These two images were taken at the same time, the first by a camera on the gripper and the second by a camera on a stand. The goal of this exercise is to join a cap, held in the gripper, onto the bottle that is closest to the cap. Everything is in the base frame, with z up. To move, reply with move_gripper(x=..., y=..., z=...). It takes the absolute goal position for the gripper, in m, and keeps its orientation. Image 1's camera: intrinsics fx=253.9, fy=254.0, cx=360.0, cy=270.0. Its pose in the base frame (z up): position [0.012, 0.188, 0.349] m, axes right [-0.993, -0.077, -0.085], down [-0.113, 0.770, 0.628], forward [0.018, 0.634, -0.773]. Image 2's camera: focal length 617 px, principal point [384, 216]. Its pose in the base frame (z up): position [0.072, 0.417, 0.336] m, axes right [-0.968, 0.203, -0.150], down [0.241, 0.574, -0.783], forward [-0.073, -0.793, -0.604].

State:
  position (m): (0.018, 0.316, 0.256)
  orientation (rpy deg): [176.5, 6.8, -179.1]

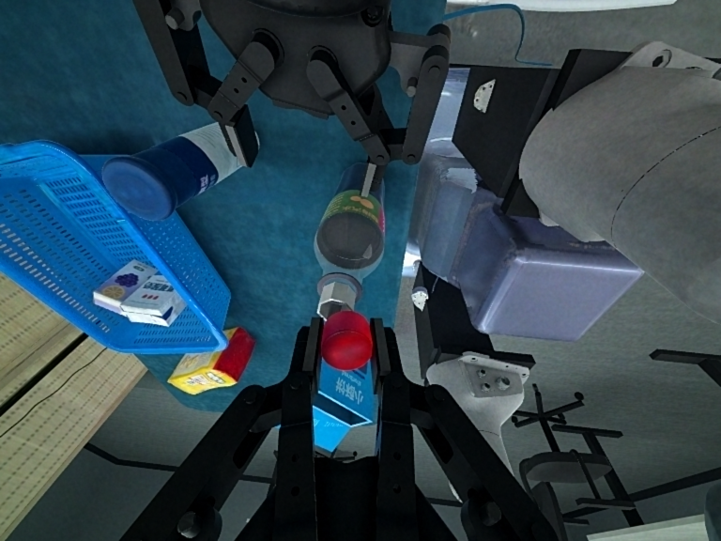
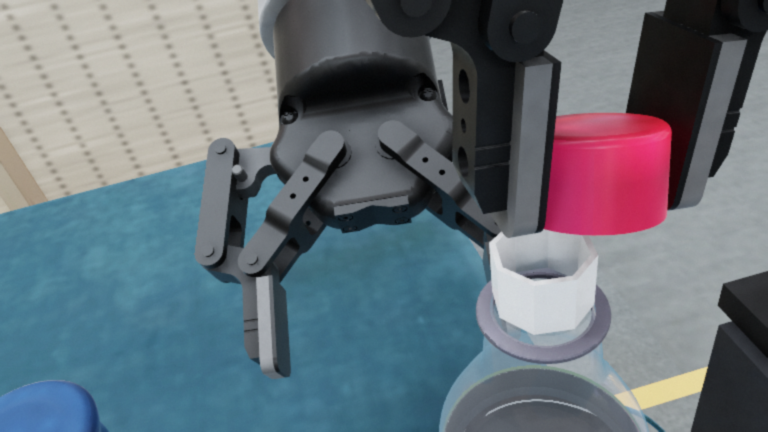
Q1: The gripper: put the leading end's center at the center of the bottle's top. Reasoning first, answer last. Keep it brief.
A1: Now at (0.018, 0.316, 0.256)
Move by (0.009, -0.004, -0.011)
x: 0.018 + 0.009 = 0.027
y: 0.316 - 0.004 = 0.312
z: 0.256 - 0.011 = 0.245
Answer: move_gripper(x=0.027, y=0.312, z=0.245)
